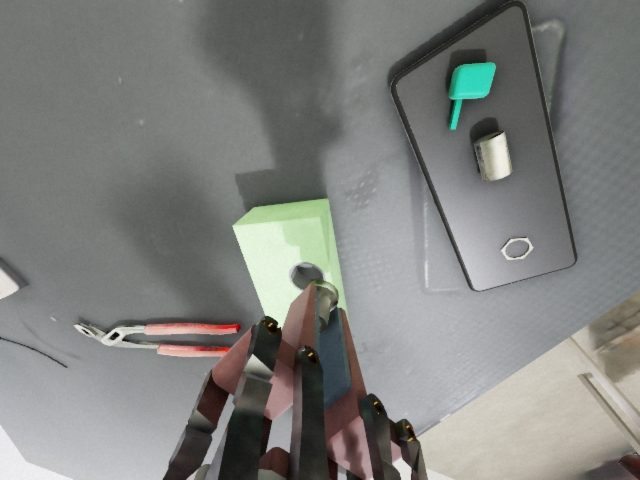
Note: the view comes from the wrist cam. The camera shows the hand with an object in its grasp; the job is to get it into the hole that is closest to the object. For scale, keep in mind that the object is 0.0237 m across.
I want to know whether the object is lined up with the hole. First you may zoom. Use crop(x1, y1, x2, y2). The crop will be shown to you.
crop(270, 230, 390, 350)
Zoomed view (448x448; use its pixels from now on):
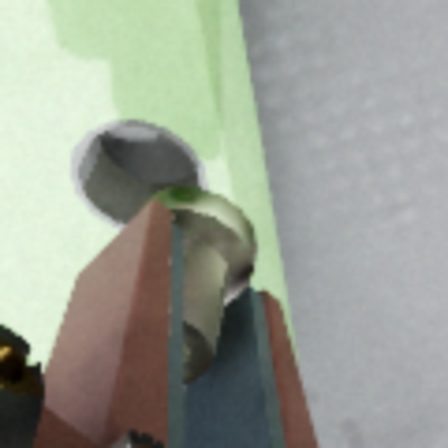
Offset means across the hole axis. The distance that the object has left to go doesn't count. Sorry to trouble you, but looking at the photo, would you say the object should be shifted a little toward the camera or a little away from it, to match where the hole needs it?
away
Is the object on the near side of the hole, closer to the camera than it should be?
Yes
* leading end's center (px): (194, 238)
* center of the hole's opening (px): (138, 179)
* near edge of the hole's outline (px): (152, 129)
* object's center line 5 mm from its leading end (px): (189, 256)
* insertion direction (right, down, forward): [0.17, -0.47, 0.87]
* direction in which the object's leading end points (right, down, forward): [0.19, -0.46, 0.87]
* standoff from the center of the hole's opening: 19.9 mm
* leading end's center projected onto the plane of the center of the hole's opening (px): (209, 174)
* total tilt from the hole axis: 1.2°
